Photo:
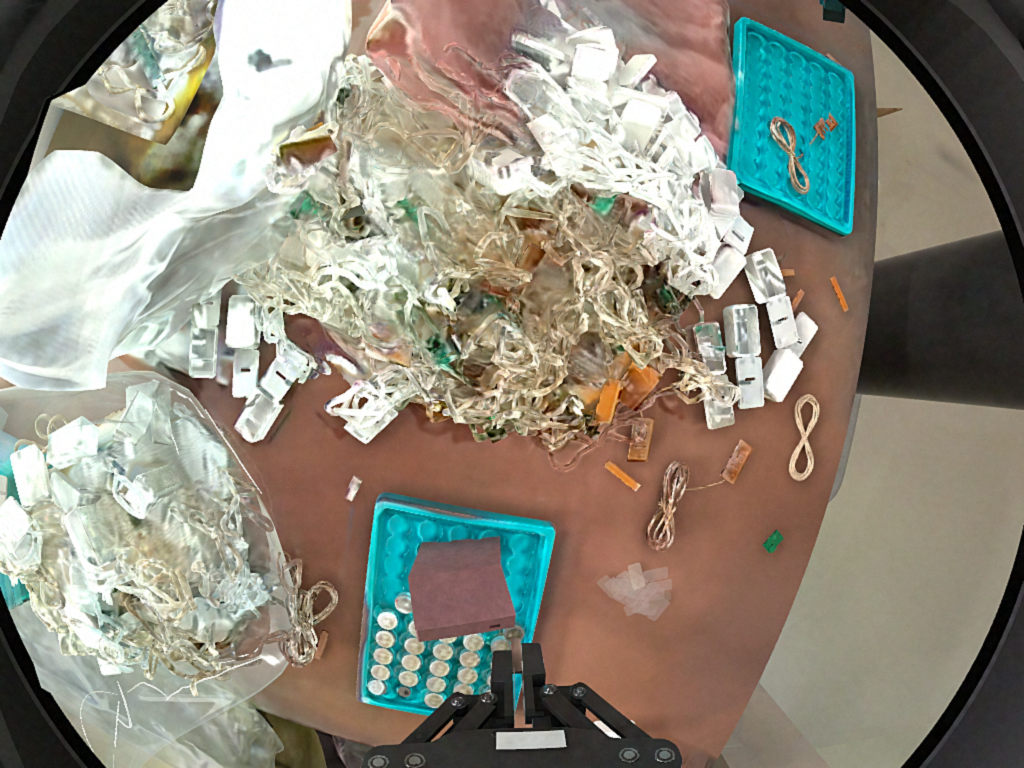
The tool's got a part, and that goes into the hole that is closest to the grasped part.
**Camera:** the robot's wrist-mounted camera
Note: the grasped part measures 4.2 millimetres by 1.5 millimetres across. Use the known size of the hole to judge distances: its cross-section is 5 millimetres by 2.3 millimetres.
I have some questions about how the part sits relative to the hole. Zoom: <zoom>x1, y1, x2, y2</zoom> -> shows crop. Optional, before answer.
<zoom>480, 610, 580, 710</zoom>
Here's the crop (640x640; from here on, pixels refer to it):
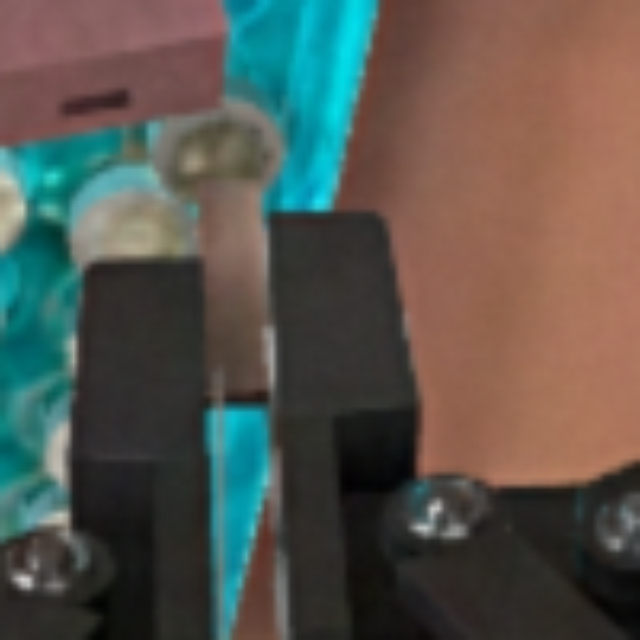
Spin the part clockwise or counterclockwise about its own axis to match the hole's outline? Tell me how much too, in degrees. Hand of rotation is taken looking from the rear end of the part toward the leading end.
Can't tell exactly from this view: probably between 19° clockwise and 28° counterclockwise. A closer look or another angle would help.
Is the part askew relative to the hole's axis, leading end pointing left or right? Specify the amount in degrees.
right, 9°
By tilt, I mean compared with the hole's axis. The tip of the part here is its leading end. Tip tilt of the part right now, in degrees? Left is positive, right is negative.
-9°
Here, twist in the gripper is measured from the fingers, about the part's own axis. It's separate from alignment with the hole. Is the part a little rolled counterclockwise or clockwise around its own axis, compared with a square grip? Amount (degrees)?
Hard to tell from this view: somewhere between 25° clockwise and 22° counterclockwise. I'd look again from closer, or from another side.
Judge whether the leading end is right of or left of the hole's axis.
right
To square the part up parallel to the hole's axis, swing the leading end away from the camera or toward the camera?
toward
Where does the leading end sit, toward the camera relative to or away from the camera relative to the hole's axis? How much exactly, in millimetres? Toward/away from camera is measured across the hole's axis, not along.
away, 7.9 mm
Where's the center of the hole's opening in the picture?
[98, 103]
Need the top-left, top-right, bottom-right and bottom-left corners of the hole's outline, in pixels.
[60, 101], [136, 87], [136, 105], [60, 118]
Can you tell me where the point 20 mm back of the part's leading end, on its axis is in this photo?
[236, 384]
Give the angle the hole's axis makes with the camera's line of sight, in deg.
61°
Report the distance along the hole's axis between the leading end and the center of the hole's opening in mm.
4.4 mm
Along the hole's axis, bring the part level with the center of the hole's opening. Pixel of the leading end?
[212, 132]
